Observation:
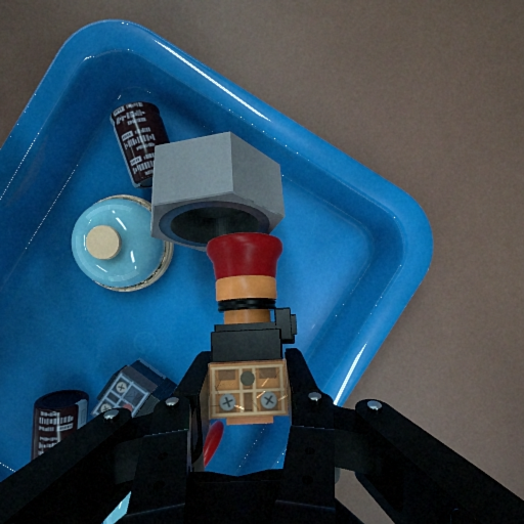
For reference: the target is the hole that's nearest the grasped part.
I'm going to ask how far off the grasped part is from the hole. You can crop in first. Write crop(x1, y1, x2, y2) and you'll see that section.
crop(100, 180, 400, 480)
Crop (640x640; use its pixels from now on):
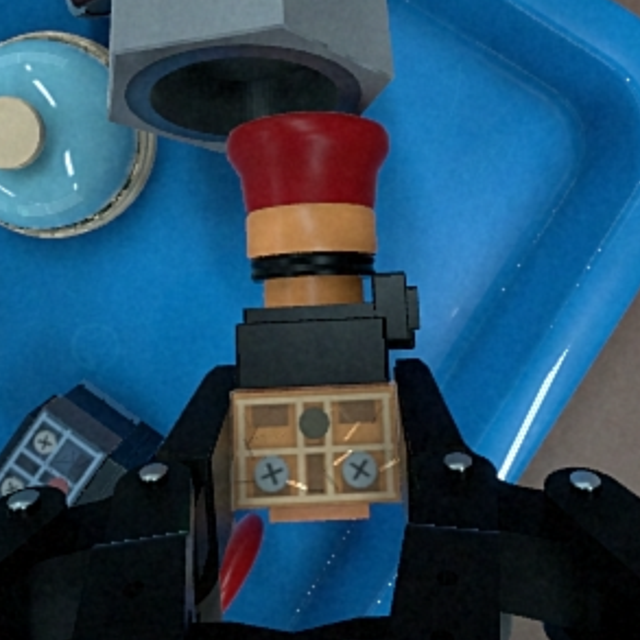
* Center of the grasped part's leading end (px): [307, 129]
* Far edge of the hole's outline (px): [251, 136]
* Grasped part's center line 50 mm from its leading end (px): [315, 347]
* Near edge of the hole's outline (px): [239, 57]
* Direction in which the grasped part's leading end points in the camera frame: [-0.05, -0.98, 0.21]
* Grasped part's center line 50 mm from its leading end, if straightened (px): [320, 346]
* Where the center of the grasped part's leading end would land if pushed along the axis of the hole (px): [306, 109]

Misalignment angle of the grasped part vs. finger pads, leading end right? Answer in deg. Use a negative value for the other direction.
-1

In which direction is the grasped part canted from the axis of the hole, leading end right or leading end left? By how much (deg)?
Right, 1 degree

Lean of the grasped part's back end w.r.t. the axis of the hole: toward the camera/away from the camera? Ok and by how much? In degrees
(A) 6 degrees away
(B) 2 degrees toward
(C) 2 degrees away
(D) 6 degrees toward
A

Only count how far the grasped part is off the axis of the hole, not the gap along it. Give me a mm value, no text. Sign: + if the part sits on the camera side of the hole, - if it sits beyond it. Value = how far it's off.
-5.8

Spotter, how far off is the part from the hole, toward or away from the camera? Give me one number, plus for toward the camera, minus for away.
-5.8 mm
